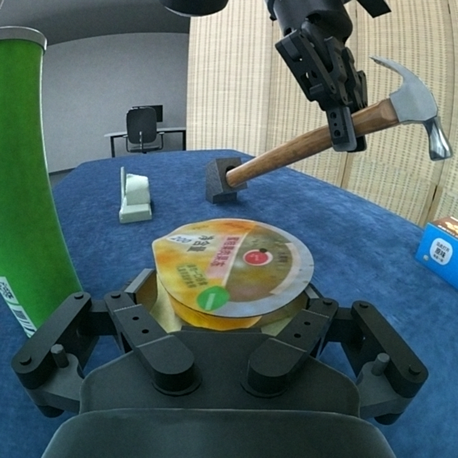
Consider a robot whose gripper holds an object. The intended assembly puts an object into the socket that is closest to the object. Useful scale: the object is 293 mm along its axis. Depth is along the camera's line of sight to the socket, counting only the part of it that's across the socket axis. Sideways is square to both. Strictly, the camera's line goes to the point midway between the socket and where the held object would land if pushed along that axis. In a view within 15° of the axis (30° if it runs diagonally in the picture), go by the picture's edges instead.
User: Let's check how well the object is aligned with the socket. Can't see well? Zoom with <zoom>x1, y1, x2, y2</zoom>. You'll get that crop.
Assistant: <zoom>190, 120, 290, 220</zoom>
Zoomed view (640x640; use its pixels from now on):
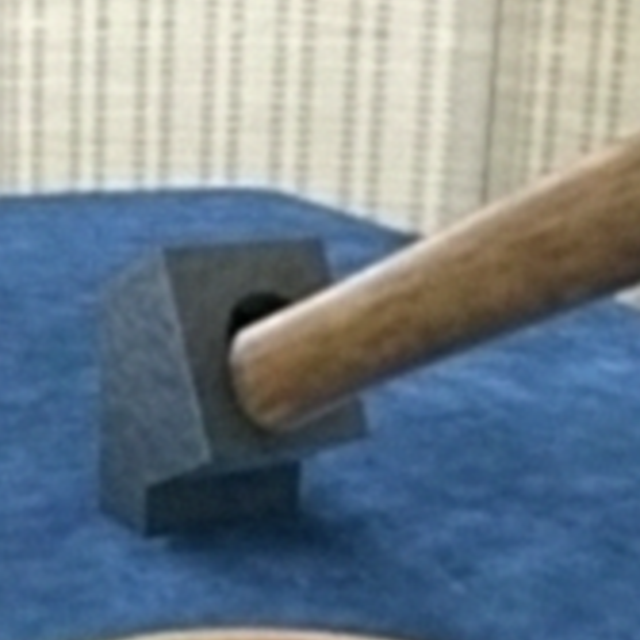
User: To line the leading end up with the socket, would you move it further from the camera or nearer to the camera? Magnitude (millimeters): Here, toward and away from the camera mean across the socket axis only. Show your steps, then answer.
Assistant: Leading end at (266, 380), socket at (274, 352)
Gap along the axis ≈ 2.9 mm
Pushed straight in, it lands at (260, 383)
Its miss has a component of 26.2 px nearer to the camera
Scale that way ≈ 3.3 px/mm
Offset = 26.2 / 3.3 = 7.9 mm
So: further, 7.9 mm
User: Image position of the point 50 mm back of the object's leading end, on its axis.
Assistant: (385, 323)
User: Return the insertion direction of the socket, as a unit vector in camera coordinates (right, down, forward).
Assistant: [-0.51, 0.06, 0.86]
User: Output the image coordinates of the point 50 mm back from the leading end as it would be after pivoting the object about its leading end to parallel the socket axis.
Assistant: (386, 325)
